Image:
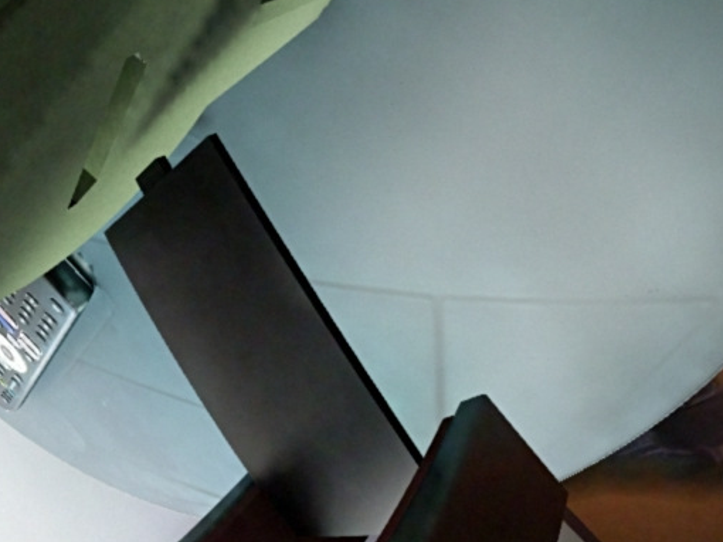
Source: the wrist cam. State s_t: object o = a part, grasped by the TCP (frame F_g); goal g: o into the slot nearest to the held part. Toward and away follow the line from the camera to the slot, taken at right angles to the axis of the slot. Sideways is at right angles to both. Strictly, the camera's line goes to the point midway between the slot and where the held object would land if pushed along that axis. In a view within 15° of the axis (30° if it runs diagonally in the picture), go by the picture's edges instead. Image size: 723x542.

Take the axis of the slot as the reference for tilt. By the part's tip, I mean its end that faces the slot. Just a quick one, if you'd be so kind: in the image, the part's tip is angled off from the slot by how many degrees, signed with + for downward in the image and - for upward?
-19°

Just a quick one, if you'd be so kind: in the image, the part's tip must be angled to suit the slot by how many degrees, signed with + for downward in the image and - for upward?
+19°
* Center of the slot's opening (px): [106, 136]
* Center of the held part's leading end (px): [149, 167]
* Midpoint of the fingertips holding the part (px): [402, 482]
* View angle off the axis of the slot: 71 deg
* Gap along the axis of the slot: 7.4 mm
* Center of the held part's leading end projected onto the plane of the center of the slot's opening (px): [109, 132]
